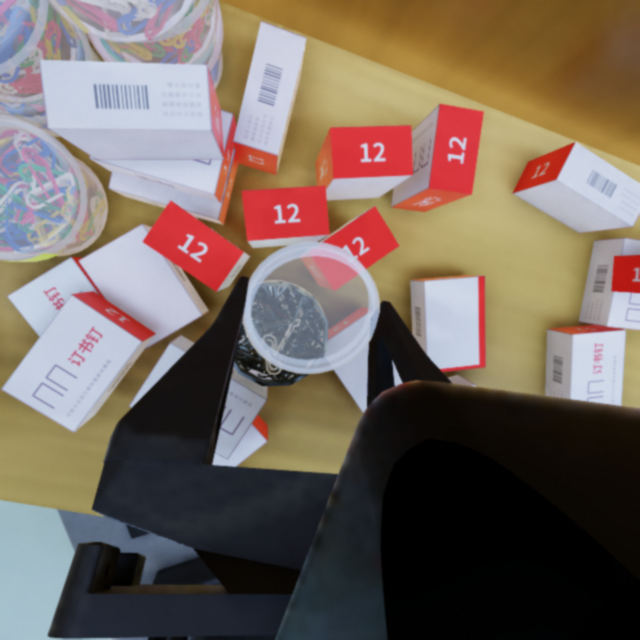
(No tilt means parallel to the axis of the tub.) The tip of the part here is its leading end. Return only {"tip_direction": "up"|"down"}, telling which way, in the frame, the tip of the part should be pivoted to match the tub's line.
{"tip_direction": "down"}

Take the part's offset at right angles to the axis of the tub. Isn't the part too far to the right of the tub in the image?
Yes

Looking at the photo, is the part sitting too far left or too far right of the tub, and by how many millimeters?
Too far right, 14 mm

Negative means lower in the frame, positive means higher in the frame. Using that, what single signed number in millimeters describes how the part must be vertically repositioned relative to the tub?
-14 mm
